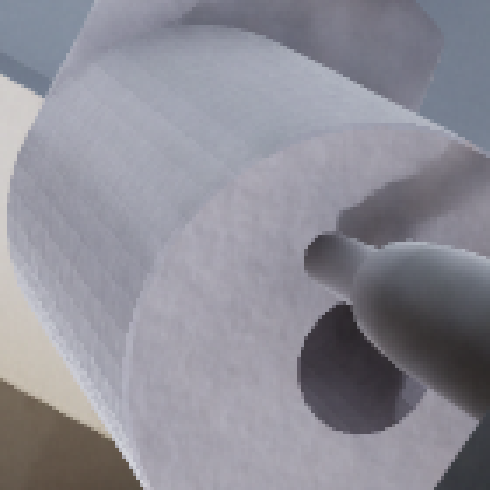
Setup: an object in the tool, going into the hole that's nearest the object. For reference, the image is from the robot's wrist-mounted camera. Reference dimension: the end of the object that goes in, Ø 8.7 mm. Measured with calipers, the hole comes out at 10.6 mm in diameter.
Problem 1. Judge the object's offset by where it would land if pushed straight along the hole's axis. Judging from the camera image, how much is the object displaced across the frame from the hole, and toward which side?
4 mm toward the left
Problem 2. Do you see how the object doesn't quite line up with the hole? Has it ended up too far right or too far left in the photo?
It's ended up too far left.
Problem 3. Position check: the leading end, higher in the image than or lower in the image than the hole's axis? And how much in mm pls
higher, 9 mm
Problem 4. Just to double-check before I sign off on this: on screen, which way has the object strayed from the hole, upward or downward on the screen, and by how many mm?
Upward, 9 mm
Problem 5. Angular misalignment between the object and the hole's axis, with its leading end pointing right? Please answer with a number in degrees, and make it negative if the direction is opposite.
1
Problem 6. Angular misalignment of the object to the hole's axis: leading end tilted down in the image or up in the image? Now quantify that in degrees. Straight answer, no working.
down, 5 deg
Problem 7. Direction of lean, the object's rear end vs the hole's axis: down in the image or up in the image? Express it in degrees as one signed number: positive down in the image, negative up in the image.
-5
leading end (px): (330, 259)
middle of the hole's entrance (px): (367, 364)
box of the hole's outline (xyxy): [298, 293, 433, 435]
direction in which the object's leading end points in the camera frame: [-0.35, 0.04, 0.94]
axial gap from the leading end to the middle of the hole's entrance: 3 mm
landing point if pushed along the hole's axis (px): (318, 250)
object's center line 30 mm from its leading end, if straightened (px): (470, 371)
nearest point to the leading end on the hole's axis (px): (379, 375)
